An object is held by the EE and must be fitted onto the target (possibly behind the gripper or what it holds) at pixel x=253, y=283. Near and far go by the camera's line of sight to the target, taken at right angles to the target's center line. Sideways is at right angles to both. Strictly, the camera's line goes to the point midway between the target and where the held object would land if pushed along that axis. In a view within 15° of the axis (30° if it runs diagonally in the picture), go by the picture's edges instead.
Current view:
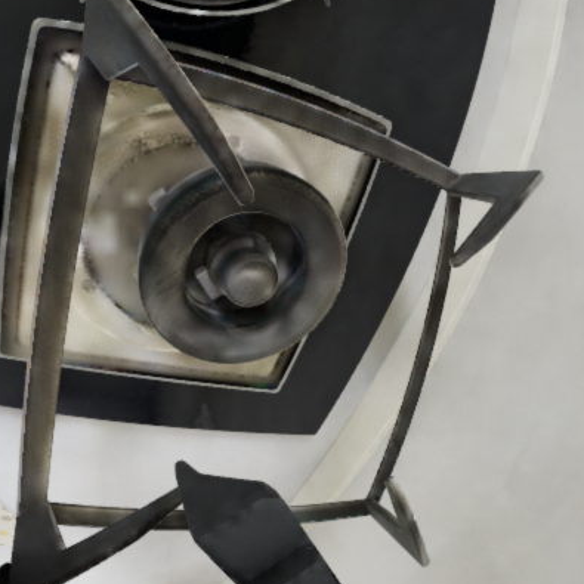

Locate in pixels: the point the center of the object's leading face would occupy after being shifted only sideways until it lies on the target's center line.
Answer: x=280, y=330

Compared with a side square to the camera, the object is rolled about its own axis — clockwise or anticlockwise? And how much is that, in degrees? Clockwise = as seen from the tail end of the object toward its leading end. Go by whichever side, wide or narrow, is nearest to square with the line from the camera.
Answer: 18° anticlockwise

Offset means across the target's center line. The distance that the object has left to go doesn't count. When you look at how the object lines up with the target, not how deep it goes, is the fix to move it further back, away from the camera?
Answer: No

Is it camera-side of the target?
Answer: No.

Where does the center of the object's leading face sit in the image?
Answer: x=278, y=336

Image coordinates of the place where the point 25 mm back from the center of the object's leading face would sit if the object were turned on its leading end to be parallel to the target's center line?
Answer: x=297, y=369

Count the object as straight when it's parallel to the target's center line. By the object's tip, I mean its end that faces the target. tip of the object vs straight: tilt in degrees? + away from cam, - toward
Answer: +13°

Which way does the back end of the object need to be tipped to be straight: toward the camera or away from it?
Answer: The back end needs to be tipped away from the camera.

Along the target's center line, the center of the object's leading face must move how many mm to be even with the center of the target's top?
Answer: 46 mm

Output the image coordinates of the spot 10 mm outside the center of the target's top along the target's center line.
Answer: x=258, y=292

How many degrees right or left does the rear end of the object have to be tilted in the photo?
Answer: 16° left.

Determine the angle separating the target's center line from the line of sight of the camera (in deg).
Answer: 33

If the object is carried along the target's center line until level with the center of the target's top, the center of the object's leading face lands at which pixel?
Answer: x=252, y=289
